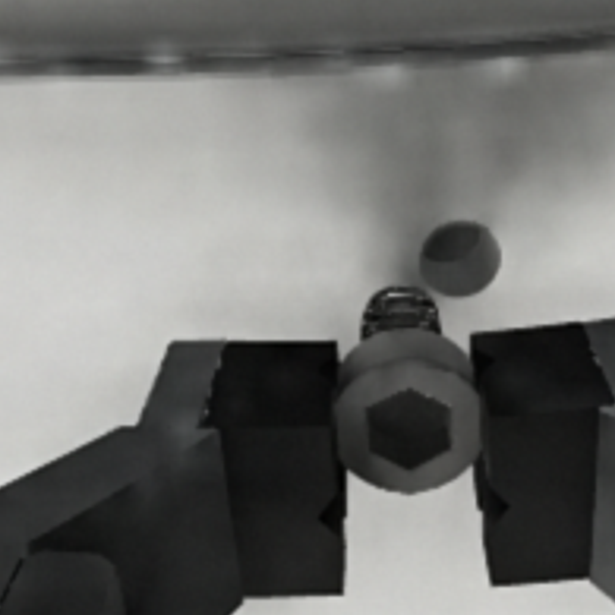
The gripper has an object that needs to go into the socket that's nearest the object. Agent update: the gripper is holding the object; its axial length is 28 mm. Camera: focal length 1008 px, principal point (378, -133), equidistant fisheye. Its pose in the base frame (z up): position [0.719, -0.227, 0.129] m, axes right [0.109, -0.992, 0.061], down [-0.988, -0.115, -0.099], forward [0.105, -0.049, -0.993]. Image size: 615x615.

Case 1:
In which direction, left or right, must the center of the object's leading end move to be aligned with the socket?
Right

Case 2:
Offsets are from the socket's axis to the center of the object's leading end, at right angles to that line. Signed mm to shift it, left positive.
-8.5 mm

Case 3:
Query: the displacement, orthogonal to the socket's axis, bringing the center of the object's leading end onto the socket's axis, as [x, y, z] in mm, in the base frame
[6.1, -6.5, 0.0]

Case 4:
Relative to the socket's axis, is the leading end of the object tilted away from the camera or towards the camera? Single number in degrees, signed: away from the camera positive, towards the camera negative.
2

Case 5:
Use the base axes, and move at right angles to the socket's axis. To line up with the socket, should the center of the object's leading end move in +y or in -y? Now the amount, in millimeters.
-y, 6.5 mm

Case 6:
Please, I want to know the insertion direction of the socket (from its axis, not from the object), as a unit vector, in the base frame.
[0.00, 0.00, -1.00]

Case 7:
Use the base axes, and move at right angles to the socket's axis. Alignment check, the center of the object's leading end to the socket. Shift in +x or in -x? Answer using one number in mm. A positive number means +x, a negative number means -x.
6.1

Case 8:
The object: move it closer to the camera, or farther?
Closer

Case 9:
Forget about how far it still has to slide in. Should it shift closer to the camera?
Yes

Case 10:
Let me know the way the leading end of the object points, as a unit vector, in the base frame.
[0.00, -0.06, -1.00]

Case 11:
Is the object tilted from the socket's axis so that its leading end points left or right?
Right

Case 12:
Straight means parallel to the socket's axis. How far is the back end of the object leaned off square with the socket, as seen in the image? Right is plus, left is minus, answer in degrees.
-3°
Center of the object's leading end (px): (400, 318)
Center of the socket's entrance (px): (460, 259)
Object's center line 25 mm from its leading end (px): (407, 413)
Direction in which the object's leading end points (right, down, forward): [-0.01, 0.11, 0.99]
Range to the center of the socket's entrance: 11.5 cm
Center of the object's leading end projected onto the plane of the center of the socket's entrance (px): (396, 306)
